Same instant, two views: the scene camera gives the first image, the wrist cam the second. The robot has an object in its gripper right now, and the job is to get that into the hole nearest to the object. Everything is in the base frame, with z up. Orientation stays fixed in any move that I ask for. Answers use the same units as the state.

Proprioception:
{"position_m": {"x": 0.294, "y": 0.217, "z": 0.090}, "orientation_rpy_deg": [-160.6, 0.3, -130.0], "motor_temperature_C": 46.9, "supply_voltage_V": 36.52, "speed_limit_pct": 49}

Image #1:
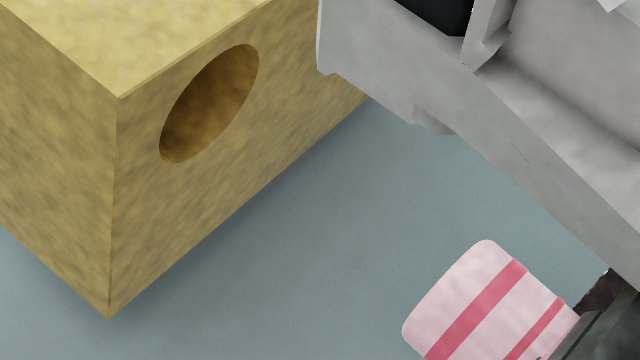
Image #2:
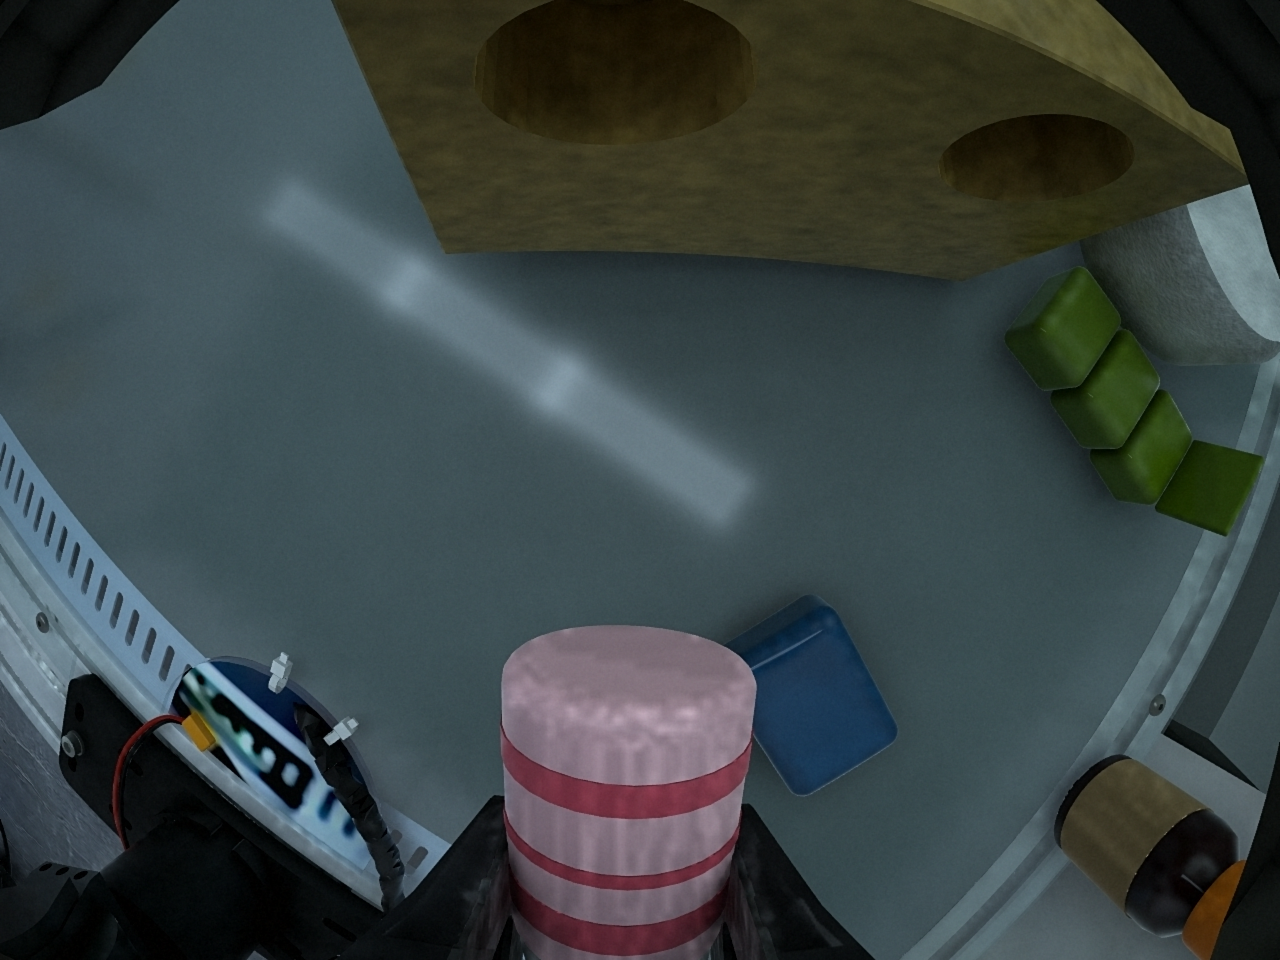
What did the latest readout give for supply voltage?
36.52 V

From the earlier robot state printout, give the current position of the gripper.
{"x": 0.294, "y": 0.217, "z": 0.090}
